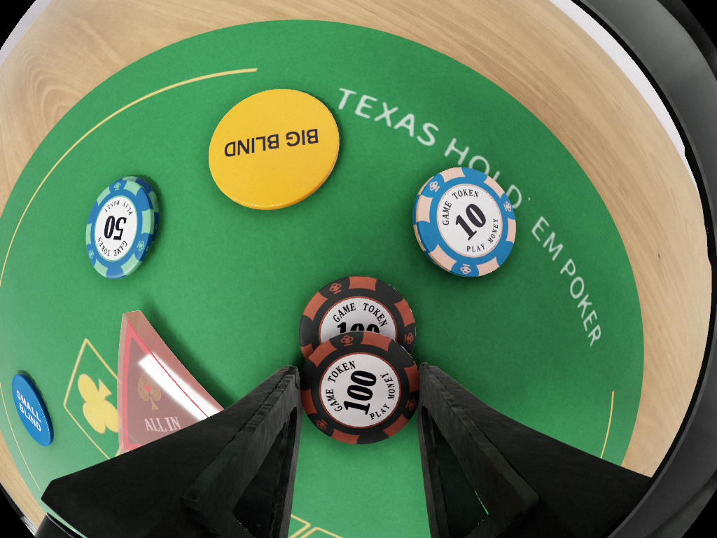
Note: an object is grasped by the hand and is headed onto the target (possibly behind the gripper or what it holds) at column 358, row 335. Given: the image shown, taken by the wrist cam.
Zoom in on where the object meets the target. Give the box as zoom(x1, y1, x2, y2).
zoom(130, 168, 500, 538)
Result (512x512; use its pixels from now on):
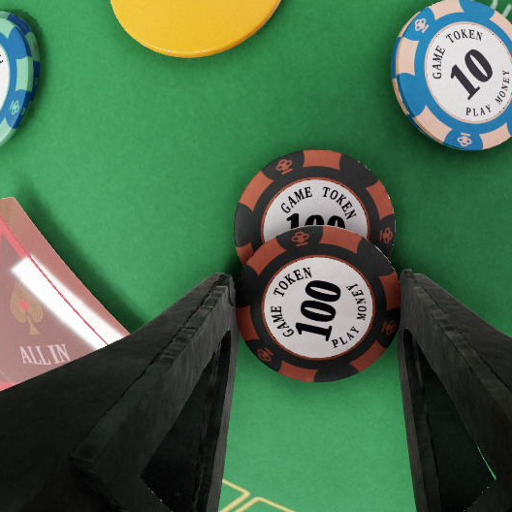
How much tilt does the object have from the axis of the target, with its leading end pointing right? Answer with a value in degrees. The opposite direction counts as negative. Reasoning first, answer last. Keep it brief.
Leading end at [318, 305]
10 mm back along its center line: [318, 319]
If it were straight, that would be at [322, 322]
The difference has a component of 2.5 px left
At about 4.65 px/mm, that's 2.5 / 4.65 = 0.5 mm
Its rear end leans asin(0.5 / 10) = 3° that way, so its leading end points right
Final answer: +3
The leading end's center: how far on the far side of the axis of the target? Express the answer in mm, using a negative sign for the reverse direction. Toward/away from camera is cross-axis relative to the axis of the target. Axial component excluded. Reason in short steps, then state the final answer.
Leading end at [318, 305], target at [315, 232]
Gap along the axis ≈ 3.8 mm
Pushed straight on, it lands at [317, 299]
Its miss has a component of 66.1 px away from the camera
Scale that way ≈ 3.87 px/mm
Offset = 66.1 / 3.87 = 17.1 mm
Final answer: +17.1
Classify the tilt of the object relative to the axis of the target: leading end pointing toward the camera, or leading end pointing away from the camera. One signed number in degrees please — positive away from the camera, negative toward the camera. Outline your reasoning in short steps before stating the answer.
Leading end at [318, 305]
10 mm back along its center line: [318, 319]
If it were straight, that would be at [322, 322]
The difference has a component of 4.2 px toward the camera
At about 4.09 px/mm, that's 4.2 / 4.09 = 1.0 mm
Its rear end leans asin(1.0 / 10) = 6° that way, so its leading end points away from the camera
Final answer: +6
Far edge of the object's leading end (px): [337, 375]
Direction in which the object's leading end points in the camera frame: [0.00, 0.11, 0.99]
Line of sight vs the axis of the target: 13 degrees
